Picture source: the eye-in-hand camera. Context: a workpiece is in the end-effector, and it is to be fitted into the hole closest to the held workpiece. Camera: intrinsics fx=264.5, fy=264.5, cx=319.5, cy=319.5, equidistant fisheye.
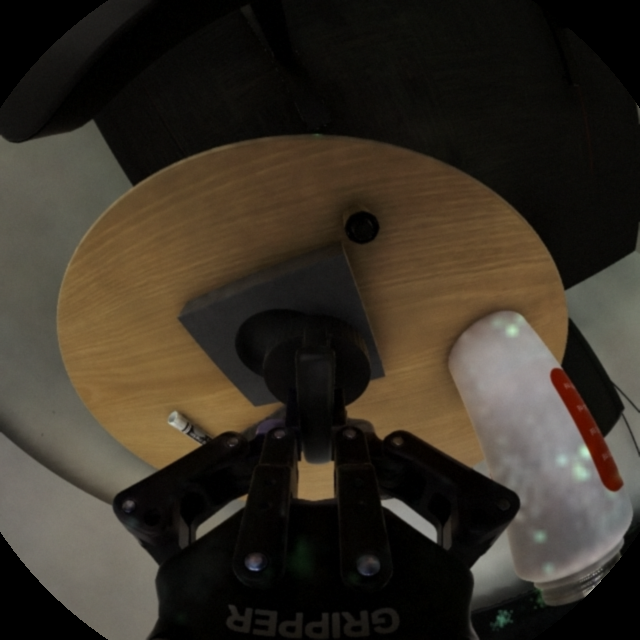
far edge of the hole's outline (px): (285,382)
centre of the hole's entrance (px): (284,350)
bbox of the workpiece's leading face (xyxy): [267, 313, 366, 392]
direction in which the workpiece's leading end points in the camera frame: [-0.01, -0.50, 0.86]

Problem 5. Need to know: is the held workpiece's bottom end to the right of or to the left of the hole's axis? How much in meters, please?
0.022 m right

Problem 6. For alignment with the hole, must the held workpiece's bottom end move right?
no
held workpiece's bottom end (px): (316,357)
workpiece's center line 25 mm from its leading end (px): (316,382)

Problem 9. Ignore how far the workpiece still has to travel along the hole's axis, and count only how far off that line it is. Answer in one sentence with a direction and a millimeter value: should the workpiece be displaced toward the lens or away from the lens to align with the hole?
It should be displaced 3 mm away from the lens.

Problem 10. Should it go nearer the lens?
No
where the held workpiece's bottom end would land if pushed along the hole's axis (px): (316,349)
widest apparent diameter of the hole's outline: 102 px
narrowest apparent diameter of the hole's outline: 73 px

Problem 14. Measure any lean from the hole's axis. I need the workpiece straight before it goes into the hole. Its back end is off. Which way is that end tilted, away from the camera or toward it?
Toward the camera.

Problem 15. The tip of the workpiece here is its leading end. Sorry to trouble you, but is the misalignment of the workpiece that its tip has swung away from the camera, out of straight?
Yes
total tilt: 8°
